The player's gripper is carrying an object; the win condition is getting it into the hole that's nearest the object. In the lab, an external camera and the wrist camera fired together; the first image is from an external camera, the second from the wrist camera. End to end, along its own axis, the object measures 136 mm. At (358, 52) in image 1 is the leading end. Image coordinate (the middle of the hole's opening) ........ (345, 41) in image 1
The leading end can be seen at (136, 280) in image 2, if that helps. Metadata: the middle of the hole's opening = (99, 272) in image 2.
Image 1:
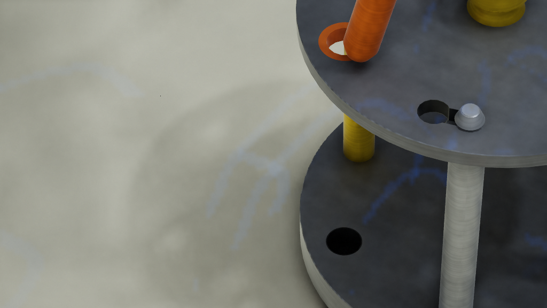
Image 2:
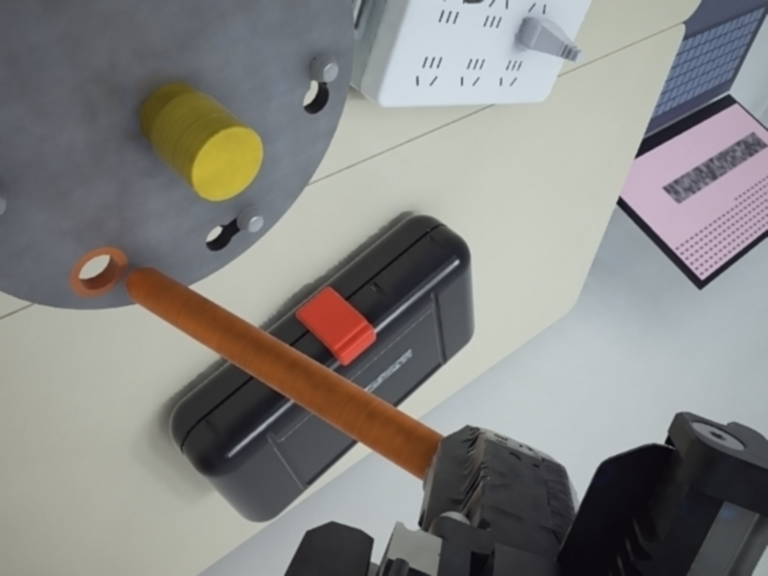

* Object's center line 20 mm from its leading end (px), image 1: (372, 11)
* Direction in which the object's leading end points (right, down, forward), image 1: [-0.20, 0.62, 0.76]
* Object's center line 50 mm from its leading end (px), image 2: (255, 351)
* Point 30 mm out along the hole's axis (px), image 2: (151, 332)
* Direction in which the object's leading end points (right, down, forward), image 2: [-0.80, -0.40, 0.44]
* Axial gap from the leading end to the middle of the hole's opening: 4.5 mm
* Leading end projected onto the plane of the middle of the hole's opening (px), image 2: (129, 272)
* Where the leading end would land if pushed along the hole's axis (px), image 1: (358, 62)

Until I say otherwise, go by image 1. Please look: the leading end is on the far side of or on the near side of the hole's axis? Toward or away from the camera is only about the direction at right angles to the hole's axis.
Near side

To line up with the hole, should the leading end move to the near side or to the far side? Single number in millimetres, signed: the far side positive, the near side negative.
9.4

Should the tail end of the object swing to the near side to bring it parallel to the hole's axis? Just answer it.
No

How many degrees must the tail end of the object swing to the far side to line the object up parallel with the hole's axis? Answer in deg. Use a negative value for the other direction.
2

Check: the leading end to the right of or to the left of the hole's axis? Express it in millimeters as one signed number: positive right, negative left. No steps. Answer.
4.2

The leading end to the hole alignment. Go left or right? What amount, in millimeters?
Left, 4.2 mm

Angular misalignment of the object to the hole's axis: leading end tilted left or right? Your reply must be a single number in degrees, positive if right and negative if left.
-13
